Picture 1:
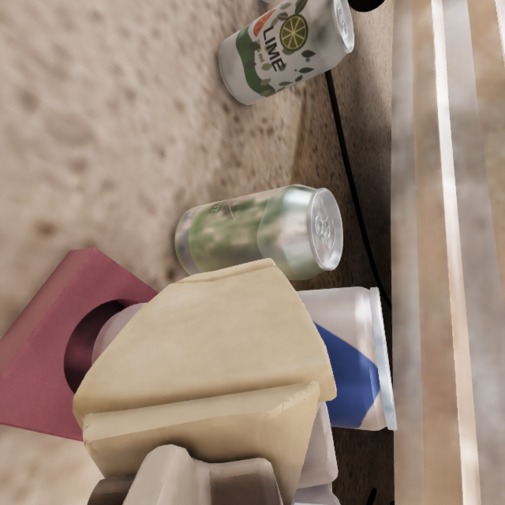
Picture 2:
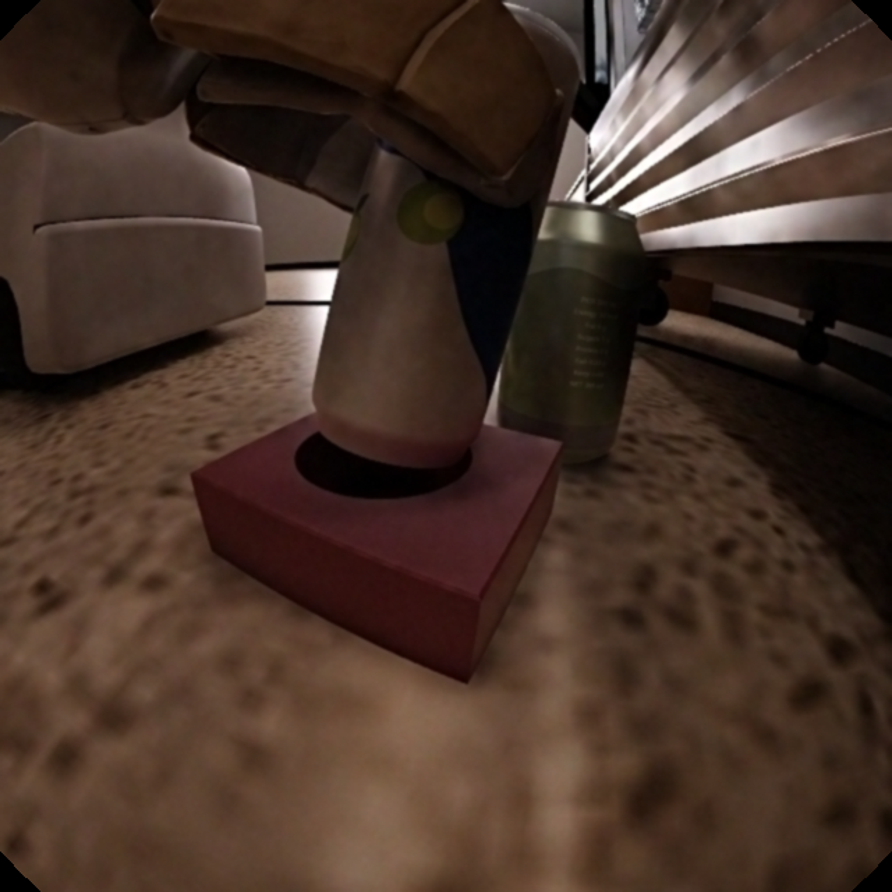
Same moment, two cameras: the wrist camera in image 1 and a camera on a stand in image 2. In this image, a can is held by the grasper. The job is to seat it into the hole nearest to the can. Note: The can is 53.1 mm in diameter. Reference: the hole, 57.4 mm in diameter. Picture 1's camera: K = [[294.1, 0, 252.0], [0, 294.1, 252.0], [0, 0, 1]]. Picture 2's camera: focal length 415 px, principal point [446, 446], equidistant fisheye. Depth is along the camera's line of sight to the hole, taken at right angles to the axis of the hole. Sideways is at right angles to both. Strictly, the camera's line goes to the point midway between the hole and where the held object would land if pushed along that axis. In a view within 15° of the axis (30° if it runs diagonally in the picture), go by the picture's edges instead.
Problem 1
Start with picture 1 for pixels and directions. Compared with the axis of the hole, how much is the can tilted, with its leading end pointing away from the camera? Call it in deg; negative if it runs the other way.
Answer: -10.2
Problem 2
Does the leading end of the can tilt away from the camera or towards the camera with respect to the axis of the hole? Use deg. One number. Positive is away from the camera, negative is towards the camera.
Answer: -10.2
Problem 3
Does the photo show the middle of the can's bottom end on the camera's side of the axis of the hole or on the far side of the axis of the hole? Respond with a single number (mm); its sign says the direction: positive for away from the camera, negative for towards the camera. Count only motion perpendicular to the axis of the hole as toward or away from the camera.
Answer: 2
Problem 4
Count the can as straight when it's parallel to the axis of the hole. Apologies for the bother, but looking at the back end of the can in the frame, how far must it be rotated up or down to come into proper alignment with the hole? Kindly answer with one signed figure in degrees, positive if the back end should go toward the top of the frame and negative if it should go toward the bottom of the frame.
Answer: -9.1°
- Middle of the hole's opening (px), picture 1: [119, 349]
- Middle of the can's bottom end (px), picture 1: [128, 351]
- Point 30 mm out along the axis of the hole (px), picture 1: [151, 357]
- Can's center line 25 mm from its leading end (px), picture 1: [163, 352]
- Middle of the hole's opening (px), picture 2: [383, 450]
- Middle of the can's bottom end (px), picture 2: [390, 436]
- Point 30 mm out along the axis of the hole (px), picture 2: [382, 359]
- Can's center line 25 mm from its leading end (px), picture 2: [409, 359]
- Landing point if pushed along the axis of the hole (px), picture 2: [390, 452]
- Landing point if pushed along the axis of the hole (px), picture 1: [123, 350]
